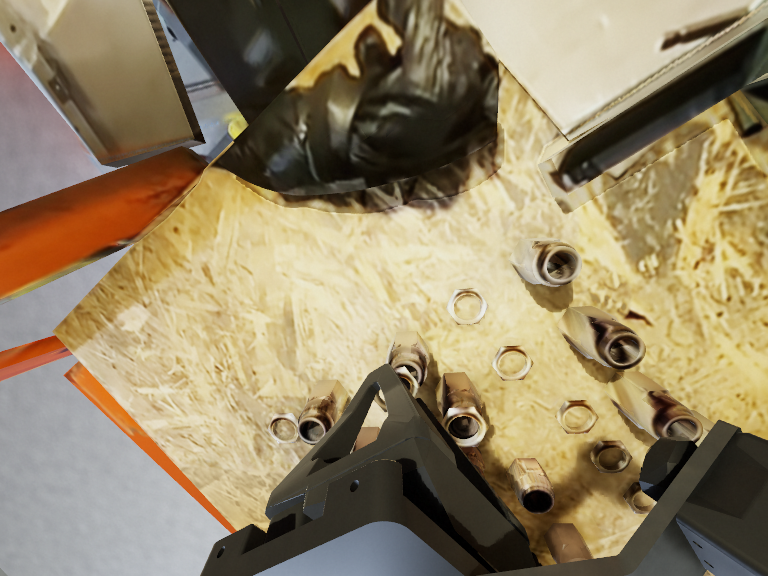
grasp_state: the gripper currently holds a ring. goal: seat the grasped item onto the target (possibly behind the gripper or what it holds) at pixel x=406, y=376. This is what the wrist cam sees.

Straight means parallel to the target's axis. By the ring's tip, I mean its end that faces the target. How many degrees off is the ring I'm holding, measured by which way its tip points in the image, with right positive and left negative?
-16.4°

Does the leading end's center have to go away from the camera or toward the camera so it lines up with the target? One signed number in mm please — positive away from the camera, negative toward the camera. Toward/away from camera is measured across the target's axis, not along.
-3.2

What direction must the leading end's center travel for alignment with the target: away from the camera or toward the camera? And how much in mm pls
3.2 mm toward

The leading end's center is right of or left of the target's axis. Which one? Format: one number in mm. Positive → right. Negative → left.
-6.8

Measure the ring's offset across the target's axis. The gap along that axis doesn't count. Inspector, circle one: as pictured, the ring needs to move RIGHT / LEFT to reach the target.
Right

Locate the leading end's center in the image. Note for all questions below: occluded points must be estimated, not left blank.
(394, 388)

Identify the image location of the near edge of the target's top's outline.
(408, 360)

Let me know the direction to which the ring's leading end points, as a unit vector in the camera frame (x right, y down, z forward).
[-0.19, -0.25, 0.95]

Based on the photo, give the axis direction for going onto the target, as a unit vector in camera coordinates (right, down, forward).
[0.09, -0.21, 0.97]

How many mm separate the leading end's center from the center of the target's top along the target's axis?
9.2 mm

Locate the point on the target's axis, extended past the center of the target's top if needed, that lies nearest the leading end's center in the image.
(406, 384)

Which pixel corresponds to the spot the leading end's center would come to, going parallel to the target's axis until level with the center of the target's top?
(395, 380)
